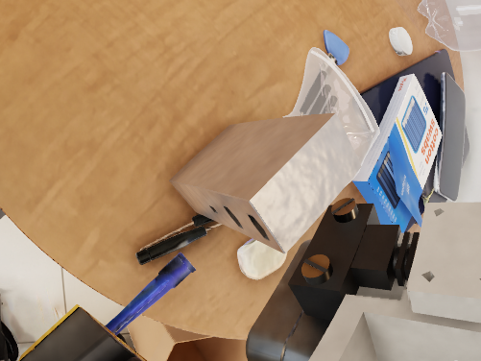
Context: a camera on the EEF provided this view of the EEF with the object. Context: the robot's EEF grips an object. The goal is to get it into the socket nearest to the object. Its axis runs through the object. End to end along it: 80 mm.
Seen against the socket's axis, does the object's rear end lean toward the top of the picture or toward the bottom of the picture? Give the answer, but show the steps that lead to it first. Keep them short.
Leading end at (188, 260)
30 mm back along its center line: (140, 304)
If it were straight, that would be at (141, 306)
The difference has a component of 2.1 px toward the top of the picture
At about 2.17 px/mm, that's 2.1 / 2.17 = 1.0 mm
Its rear end leans asin(1.0 / 30) = 2° that way, so its leading end points toward the bottom of the picture
Final answer: up
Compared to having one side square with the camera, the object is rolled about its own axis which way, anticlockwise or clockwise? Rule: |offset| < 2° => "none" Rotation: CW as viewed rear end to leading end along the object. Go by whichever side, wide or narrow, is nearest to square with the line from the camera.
clockwise
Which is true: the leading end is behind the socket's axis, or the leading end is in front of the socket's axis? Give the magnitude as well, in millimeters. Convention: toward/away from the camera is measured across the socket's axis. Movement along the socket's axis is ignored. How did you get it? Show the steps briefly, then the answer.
Leading end at (188, 260), socket at (233, 217)
Gap along the axis ≈ 27.5 mm
Pushed straight in, it lands at (230, 219)
Its miss has a component of 3.6 px away from the viewer
Scale that way ≈ 0.51 px/mm
Offset = 3.6 / 0.51 = 7.1 mm
Final answer: behind, 7.1 mm
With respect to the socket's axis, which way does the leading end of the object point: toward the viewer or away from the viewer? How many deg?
away, 1°
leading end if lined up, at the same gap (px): (189, 260)
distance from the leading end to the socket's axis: 7.2 mm
